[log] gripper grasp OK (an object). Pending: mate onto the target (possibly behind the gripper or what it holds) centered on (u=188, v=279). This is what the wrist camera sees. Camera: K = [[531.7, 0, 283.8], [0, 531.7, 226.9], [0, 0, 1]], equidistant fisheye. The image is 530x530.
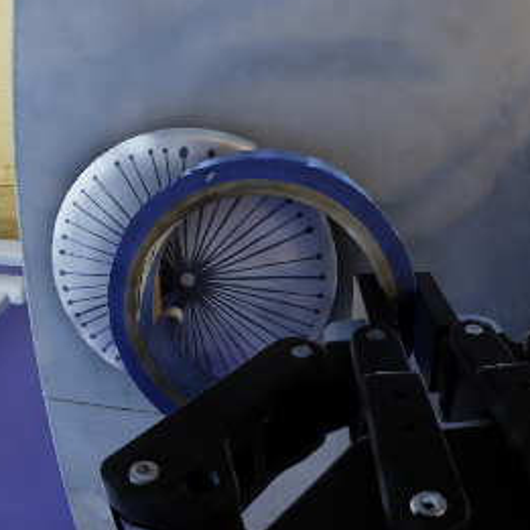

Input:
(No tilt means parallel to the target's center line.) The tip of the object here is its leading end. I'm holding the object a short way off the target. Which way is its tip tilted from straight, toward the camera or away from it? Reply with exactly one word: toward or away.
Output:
away
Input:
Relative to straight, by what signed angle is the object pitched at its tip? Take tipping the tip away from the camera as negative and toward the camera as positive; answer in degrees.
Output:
-6°
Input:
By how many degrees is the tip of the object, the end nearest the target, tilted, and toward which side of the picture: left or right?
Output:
2° to the right
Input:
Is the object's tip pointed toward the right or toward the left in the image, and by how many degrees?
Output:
Toward the right, 2°
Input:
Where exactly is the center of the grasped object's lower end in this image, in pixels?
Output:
(263, 291)
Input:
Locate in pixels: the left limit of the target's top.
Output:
(51, 247)
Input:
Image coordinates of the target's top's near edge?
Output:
(215, 135)
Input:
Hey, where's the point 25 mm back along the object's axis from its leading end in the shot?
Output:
(260, 321)
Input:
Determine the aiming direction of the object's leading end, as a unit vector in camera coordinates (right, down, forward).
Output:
[0.00, -0.24, 0.97]
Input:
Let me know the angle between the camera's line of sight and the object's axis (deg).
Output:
21°
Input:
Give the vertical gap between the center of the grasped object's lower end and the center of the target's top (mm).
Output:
6.9 mm
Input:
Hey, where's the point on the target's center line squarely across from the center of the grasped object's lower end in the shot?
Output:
(185, 288)
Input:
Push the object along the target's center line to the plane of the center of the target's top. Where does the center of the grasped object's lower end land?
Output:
(264, 282)
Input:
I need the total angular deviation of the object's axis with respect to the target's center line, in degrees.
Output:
6°
